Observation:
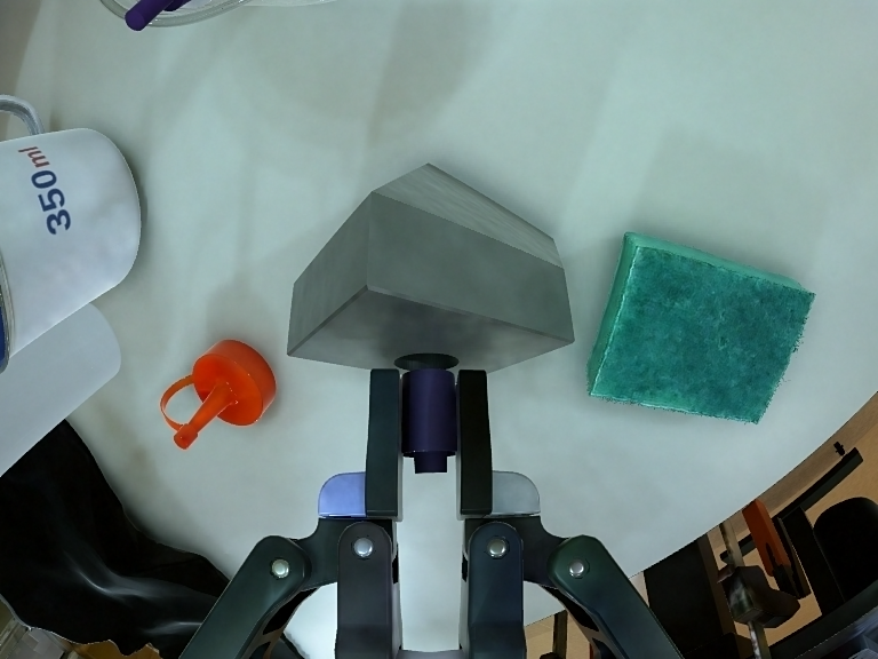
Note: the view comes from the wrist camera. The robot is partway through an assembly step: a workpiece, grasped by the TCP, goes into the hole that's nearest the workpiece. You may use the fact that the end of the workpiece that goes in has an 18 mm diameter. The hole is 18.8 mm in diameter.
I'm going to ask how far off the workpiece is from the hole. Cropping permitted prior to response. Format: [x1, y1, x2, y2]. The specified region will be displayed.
[330, 350, 500, 520]
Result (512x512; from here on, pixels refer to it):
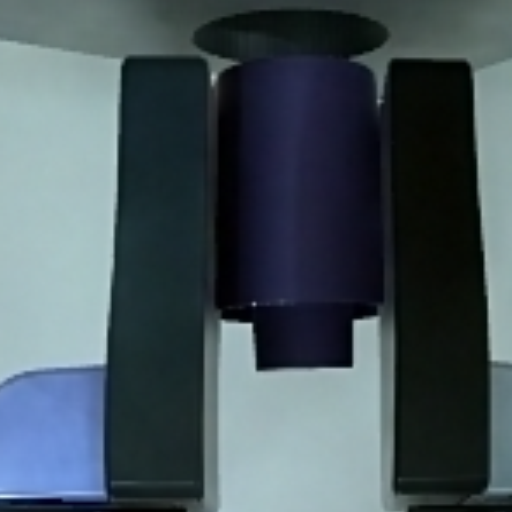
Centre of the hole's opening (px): (290, 38)
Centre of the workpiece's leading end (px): (295, 76)
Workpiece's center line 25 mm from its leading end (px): (303, 336)
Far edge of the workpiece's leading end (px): (295, 98)
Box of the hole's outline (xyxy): [191, 8, 389, 64]
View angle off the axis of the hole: 74 degrees
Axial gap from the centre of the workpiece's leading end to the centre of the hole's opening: 3.2 mm
